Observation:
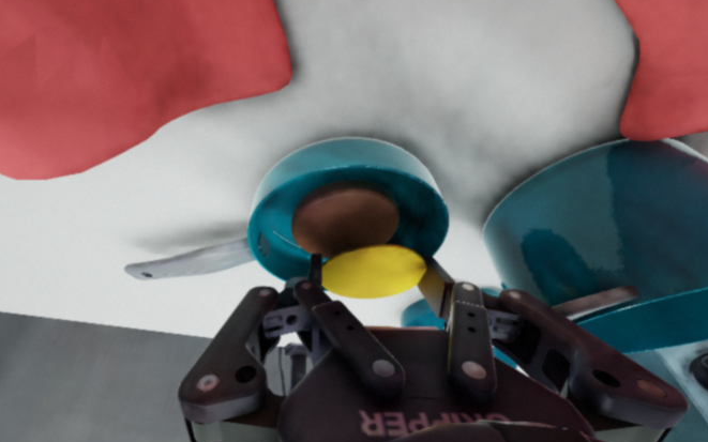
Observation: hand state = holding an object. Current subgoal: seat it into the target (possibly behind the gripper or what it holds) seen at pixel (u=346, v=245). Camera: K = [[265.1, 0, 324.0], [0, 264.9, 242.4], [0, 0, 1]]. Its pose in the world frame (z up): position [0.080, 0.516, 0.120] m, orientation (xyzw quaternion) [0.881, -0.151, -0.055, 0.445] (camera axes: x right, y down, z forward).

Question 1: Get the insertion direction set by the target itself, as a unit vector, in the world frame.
[0.00, 0.00, -1.00]
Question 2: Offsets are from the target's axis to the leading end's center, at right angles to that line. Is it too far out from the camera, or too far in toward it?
Too far out from the camera, 22.0 mm.
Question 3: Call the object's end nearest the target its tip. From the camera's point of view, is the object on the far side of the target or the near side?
The far side
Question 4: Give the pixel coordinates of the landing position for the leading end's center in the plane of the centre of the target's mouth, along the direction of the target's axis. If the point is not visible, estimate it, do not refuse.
[369, 263]
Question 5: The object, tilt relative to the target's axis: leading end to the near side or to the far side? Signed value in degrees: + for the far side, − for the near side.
-0.8
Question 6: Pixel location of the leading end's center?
[370, 273]
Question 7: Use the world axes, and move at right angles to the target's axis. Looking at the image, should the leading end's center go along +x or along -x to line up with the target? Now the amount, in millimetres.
-x, 8.9 mm
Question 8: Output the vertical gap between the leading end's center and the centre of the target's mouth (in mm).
7.9 mm
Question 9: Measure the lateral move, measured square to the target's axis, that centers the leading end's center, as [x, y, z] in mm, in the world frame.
[-8.9, 23.5, 0.0]
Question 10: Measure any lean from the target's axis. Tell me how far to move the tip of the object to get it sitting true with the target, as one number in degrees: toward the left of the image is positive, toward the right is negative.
2.4°
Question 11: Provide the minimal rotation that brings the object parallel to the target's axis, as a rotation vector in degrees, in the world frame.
[0, 3, 0]
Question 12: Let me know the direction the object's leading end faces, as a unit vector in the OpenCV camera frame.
[0.00, -0.81, 0.58]
